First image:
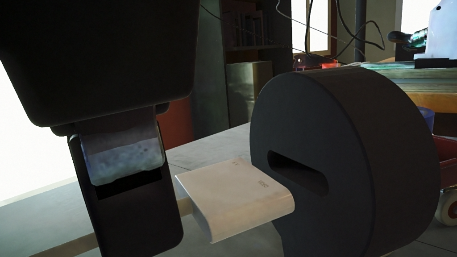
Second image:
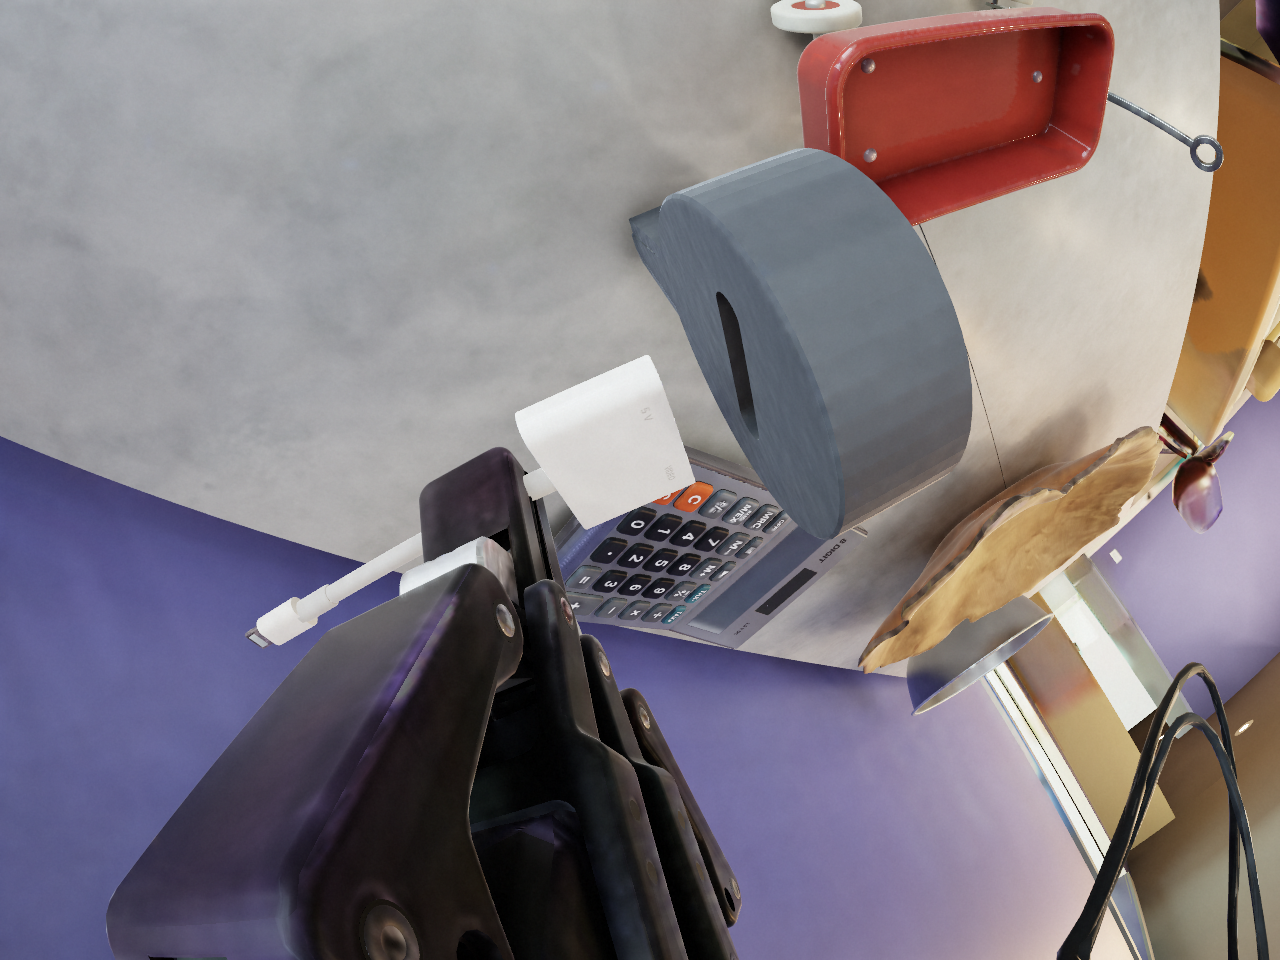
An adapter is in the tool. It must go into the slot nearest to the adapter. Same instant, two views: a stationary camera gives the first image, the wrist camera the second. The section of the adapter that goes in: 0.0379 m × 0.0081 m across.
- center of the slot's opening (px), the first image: [293, 170]
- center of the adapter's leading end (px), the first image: [261, 180]
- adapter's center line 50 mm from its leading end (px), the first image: [109, 231]
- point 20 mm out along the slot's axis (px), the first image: [245, 182]
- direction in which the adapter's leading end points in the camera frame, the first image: [0.90, -0.22, 0.36]
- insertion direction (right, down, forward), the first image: [0.92, -0.16, 0.37]
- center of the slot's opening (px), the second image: [739, 372]
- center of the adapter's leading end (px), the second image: [674, 424]
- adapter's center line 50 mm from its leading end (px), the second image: [448, 523]
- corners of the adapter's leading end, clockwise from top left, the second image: [644, 346], [660, 376], [698, 488], [685, 460]
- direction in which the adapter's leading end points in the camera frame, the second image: [0.92, -0.40, -0.03]
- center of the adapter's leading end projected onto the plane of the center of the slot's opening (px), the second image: [745, 390]
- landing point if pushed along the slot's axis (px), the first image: [300, 171]
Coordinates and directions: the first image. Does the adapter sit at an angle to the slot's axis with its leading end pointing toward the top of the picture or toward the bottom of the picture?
up
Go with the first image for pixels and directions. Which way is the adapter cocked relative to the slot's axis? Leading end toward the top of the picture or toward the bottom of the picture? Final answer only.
up
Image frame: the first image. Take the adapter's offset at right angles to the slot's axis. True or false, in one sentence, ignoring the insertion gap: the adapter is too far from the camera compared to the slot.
False, it is not too far from the camera.
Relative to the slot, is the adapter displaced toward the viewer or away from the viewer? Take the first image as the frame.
Toward the viewer
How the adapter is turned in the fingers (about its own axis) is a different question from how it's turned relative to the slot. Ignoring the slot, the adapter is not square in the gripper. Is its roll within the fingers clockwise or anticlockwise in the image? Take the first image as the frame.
Clockwise
